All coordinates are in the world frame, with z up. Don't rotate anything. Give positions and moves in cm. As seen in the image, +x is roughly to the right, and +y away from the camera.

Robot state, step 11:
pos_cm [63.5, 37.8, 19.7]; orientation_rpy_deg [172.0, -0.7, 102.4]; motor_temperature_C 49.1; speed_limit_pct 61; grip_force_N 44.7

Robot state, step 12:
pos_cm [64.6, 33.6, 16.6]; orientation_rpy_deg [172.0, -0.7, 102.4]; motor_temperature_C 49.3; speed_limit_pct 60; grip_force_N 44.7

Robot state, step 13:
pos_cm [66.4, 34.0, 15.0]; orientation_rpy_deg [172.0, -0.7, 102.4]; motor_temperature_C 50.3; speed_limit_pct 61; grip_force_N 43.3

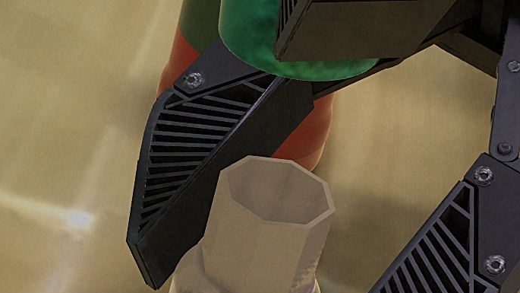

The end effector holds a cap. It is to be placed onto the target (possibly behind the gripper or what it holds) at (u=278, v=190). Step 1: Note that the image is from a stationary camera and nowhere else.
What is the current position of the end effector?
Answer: [66.4, 34.0, 15.0]
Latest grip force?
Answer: 43.3 N
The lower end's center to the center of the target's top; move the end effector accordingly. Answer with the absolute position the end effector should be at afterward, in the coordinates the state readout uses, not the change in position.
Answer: [67.0, 35.0, 10.5]
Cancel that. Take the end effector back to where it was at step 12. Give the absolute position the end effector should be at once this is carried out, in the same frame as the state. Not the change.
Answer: [64.6, 33.6, 16.6]
